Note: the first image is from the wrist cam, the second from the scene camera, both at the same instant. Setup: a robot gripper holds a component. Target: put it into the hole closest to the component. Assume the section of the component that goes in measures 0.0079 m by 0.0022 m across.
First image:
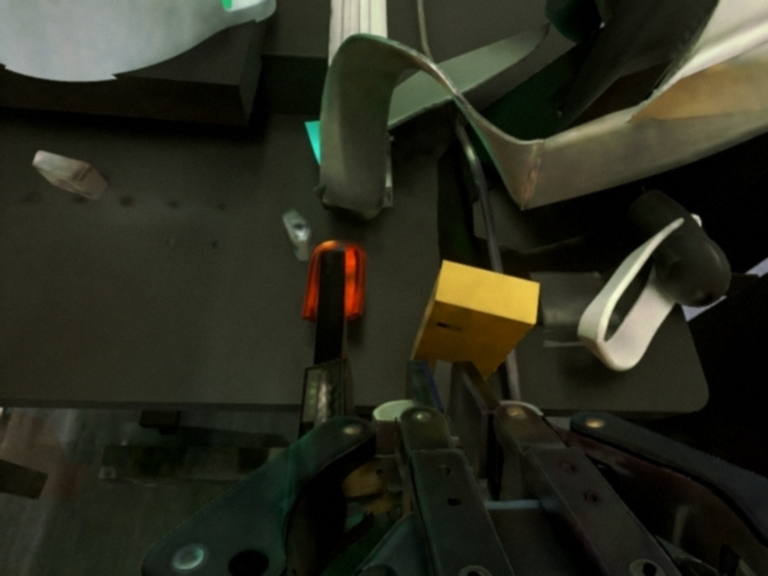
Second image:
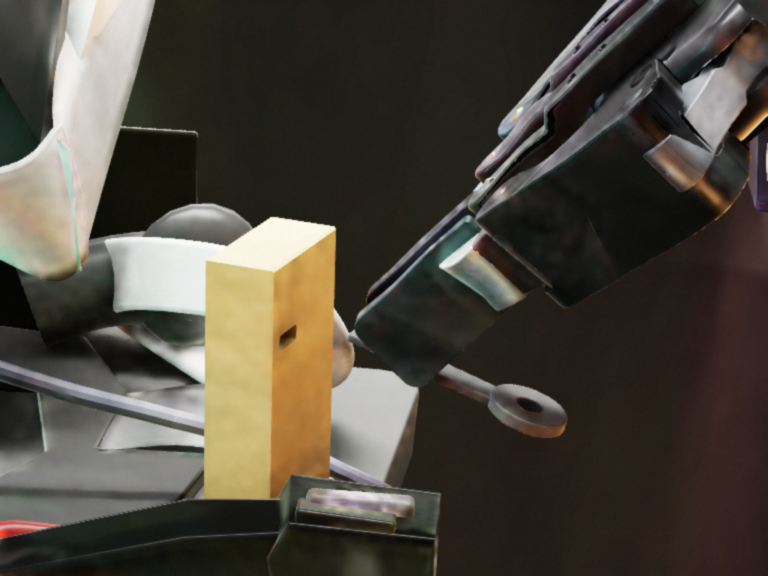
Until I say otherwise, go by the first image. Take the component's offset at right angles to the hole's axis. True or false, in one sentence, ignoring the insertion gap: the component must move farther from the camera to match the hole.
True, it must move farther from the camera.

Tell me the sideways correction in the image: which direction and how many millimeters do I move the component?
Left, 2 mm

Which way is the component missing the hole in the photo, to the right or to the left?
It's missing it to the right.

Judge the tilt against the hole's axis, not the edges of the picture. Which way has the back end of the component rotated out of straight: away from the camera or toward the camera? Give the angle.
Away from the camera, 16.4°

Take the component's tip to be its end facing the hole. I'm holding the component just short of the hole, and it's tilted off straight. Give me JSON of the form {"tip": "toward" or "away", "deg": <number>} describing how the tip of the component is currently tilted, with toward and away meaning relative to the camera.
{"tip": "toward", "deg": 16.4}
